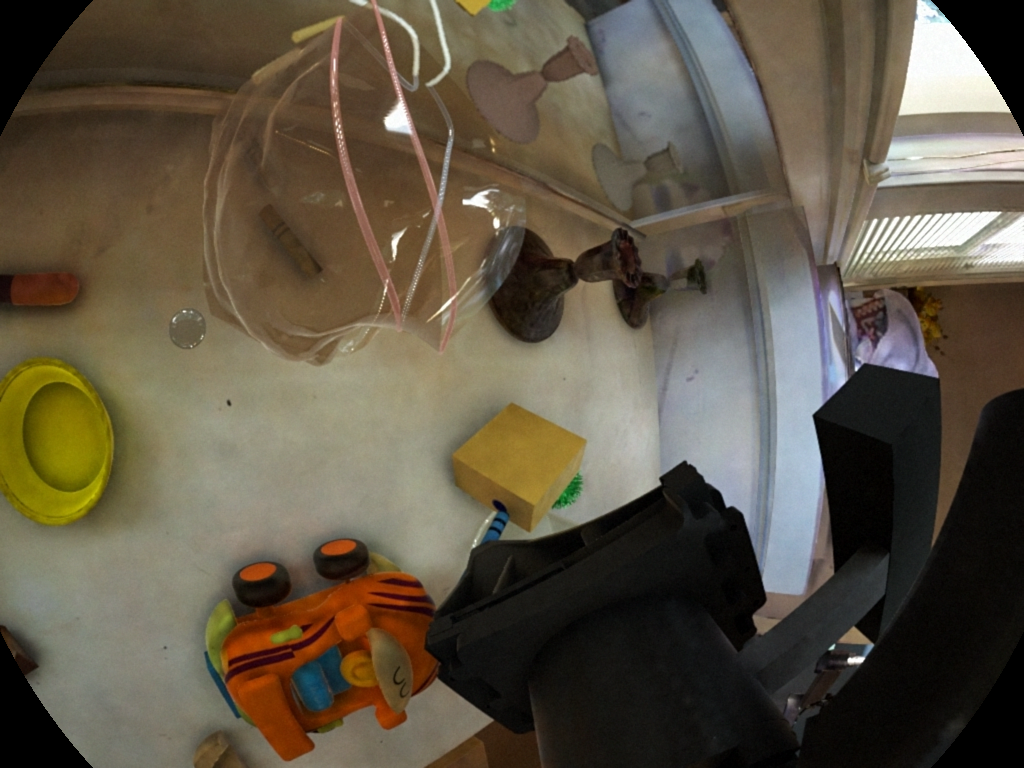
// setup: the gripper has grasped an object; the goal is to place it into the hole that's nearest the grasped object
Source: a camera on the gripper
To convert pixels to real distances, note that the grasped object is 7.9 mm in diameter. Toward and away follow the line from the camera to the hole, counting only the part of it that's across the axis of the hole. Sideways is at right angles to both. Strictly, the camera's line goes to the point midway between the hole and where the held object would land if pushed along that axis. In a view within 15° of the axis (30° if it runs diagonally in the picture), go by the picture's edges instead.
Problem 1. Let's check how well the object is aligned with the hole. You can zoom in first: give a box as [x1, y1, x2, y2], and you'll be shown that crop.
[460, 460, 560, 560]
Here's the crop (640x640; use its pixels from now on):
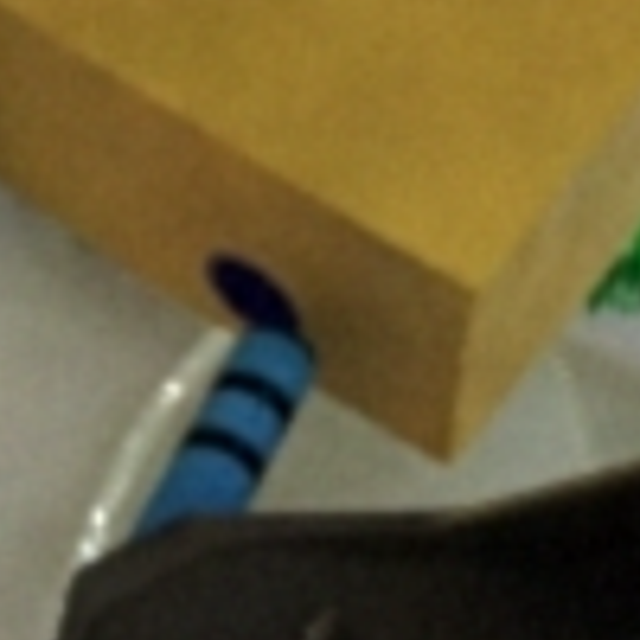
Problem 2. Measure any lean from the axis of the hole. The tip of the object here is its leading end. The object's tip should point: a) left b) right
b
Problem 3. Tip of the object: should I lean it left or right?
Right.
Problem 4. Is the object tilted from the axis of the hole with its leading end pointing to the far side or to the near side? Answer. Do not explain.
Far side
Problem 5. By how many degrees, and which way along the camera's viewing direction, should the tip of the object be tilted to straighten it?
14° toward the camera
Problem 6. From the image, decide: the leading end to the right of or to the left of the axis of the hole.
Right
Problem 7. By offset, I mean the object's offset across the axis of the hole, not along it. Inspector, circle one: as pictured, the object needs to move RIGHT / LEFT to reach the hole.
Left
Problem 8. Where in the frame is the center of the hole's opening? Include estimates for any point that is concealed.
[253, 296]
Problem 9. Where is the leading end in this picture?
[280, 348]
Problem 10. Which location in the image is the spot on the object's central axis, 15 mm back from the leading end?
[218, 465]
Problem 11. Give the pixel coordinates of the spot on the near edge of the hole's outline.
[267, 280]
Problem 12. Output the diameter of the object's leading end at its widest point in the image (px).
82 px
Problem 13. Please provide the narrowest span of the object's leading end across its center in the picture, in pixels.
51 px
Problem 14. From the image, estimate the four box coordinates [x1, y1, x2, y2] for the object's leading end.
[242, 319, 319, 377]
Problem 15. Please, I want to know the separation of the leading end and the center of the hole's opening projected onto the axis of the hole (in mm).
3.1 mm
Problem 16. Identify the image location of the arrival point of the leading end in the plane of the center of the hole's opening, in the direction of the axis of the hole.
[301, 326]
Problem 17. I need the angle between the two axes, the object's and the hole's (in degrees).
17°
